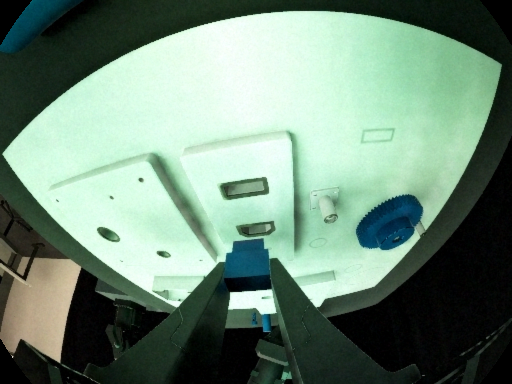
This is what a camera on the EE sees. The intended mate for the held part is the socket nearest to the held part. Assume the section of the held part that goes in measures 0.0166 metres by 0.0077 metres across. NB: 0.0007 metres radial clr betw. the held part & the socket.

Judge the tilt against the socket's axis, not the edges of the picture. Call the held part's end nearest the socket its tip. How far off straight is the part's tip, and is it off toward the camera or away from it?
17°, away from the camera
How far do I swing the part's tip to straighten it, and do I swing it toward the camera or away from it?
17°, toward the camera
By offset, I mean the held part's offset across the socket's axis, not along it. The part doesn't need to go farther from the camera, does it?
Yes, it does.
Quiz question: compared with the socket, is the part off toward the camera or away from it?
Toward it
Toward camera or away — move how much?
10 mm away from the camera.
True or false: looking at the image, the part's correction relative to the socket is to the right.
True
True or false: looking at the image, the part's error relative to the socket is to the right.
False
